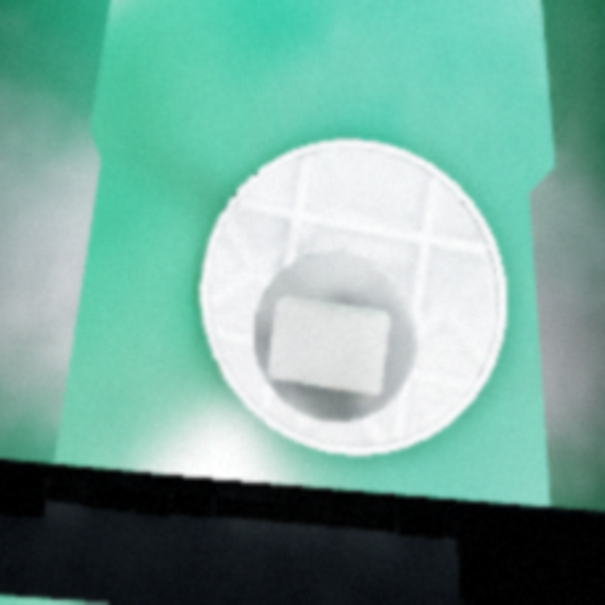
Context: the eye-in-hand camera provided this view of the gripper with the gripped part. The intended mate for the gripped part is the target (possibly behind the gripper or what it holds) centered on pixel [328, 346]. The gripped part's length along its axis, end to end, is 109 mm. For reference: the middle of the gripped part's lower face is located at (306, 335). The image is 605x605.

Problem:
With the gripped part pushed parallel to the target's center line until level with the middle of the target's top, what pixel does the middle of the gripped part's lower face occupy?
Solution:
(314, 313)

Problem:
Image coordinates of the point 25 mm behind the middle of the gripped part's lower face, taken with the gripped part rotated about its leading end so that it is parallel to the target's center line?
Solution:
(296, 363)

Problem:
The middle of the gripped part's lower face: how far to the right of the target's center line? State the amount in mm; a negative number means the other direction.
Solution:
-2.1

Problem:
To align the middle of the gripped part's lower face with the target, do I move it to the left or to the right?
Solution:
Right

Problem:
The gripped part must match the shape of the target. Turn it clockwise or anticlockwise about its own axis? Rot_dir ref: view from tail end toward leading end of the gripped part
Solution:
Clockwise

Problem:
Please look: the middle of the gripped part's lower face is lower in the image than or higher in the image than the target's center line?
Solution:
Higher

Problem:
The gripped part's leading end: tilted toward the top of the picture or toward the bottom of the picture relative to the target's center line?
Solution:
Down

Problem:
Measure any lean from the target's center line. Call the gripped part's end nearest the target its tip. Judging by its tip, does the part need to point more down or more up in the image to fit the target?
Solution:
up

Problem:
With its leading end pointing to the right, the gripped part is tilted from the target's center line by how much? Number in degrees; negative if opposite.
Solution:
-6
